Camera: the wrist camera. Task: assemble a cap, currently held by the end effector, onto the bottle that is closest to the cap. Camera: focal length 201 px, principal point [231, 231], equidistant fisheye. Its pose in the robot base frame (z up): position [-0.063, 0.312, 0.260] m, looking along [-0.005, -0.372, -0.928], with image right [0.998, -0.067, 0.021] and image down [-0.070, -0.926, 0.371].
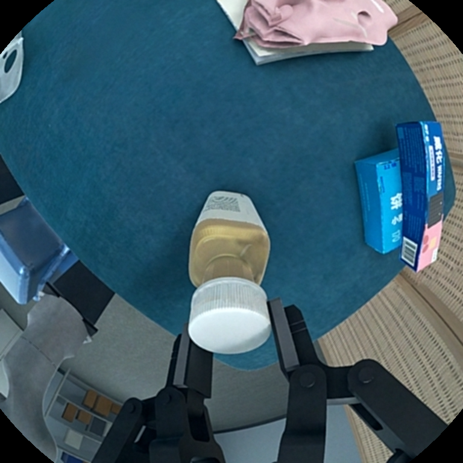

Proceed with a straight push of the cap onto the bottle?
Not yet. Tilt the cap's tail end 4° toward the viewer, pivoting on its leading end. Shift the cap 6 mm away from the viewer. Then slide it straight on.

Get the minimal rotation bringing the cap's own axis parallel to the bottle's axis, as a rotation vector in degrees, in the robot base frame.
[-4, 0, 0]

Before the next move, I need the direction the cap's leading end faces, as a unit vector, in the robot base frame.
[0.01, 0.08, -1.00]

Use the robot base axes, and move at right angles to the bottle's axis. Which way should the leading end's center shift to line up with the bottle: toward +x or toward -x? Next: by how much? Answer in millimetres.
-x, 1 mm

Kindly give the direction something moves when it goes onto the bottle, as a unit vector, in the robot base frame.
[0.00, 0.00, -1.00]

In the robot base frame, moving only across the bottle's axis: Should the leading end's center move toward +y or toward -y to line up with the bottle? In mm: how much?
-y, 6 mm

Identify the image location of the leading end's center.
[229, 305]

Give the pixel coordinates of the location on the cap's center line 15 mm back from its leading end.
[229, 329]

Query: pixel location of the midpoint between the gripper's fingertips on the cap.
[237, 330]

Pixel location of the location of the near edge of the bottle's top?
[228, 275]

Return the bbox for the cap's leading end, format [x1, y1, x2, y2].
[191, 276, 267, 327]

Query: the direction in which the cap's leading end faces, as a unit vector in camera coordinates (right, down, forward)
[-0.02, -0.44, 0.90]

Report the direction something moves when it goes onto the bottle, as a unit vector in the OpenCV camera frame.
[-0.02, -0.37, 0.93]

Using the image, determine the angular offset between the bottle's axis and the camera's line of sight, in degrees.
41°

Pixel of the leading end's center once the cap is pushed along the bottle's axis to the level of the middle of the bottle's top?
[229, 290]
